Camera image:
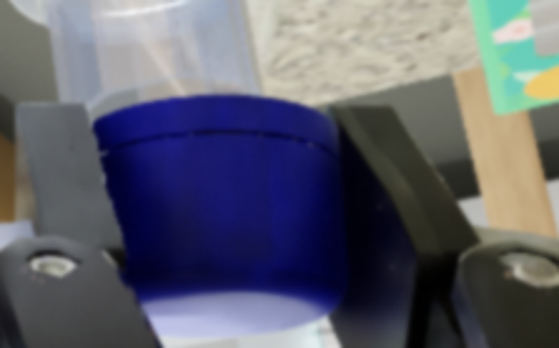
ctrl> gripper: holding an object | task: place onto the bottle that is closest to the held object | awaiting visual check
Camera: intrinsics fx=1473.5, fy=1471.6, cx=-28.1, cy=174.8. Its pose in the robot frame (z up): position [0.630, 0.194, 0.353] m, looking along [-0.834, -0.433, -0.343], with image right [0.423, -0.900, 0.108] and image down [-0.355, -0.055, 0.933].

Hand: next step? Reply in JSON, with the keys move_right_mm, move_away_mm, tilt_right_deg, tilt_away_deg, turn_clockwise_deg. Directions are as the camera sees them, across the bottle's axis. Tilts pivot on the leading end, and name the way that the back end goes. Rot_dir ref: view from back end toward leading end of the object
{"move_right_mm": -4.0, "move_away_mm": 2.2, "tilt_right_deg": 7, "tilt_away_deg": -1, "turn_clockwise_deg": 0}
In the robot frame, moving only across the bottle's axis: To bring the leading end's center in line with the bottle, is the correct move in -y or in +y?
+y
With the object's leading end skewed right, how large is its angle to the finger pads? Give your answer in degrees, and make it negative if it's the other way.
+0.6
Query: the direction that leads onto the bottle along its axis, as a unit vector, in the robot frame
[0.00, 0.00, -1.00]
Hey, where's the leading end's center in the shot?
(205, 139)
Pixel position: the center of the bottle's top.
(165, 114)
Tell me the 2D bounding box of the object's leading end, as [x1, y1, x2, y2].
[76, 93, 337, 177]
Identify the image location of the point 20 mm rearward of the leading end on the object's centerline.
(212, 312)
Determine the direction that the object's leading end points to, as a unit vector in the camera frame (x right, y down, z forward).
[0.01, -0.95, 0.30]
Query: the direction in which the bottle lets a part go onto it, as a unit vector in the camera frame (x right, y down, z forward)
[-0.11, -0.93, 0.34]
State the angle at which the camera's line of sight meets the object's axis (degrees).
71.3°
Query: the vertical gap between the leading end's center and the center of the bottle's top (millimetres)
4.6 mm
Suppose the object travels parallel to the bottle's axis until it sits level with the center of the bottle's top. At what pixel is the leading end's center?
(198, 101)
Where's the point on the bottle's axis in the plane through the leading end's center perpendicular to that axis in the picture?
(171, 151)
